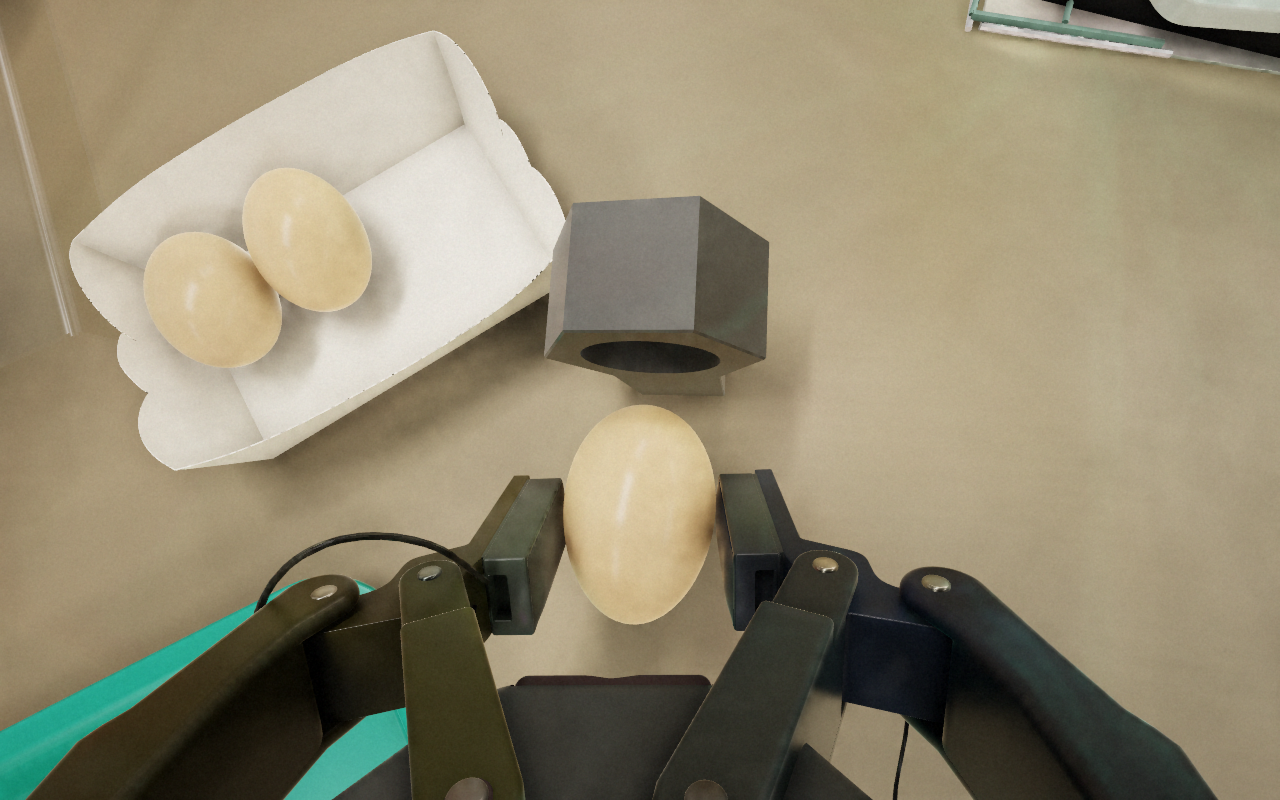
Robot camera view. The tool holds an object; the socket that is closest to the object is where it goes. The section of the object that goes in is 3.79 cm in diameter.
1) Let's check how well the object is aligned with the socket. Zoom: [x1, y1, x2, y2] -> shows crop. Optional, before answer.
[450, 200, 840, 590]
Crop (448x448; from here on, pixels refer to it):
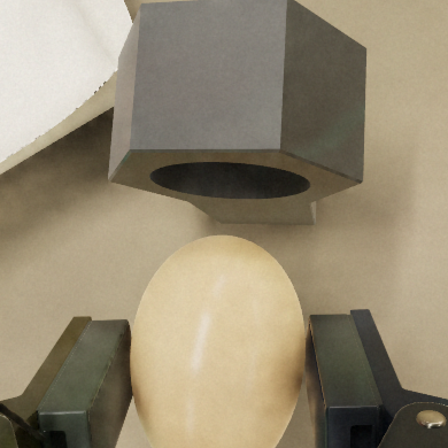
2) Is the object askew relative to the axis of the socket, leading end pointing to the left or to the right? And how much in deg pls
Right, 1.2°
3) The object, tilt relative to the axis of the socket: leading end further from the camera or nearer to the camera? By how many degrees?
Further, 6.5°
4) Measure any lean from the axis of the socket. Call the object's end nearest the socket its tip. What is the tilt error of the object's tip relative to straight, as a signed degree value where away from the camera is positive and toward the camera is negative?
+6.5°
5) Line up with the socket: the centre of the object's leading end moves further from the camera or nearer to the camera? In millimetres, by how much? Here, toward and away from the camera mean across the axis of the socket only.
Nearer, 0.5 mm
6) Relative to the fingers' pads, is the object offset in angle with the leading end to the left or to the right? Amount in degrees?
Right, 5.5°
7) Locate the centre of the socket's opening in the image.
[229, 182]
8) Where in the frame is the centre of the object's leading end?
[226, 237]
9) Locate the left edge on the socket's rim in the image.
[150, 178]
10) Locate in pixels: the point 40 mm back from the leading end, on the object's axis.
[214, 398]
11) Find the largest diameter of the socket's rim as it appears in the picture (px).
160 px
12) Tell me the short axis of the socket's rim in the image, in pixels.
36 px
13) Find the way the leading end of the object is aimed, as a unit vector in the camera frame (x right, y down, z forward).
[0.08, -0.96, 0.26]
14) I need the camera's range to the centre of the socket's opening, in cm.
17.3 cm
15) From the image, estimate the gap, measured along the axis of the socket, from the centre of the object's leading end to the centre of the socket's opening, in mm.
14.2 mm
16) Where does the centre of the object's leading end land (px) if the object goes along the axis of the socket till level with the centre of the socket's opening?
[230, 183]
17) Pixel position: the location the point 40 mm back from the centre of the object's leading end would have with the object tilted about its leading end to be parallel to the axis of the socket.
[217, 398]
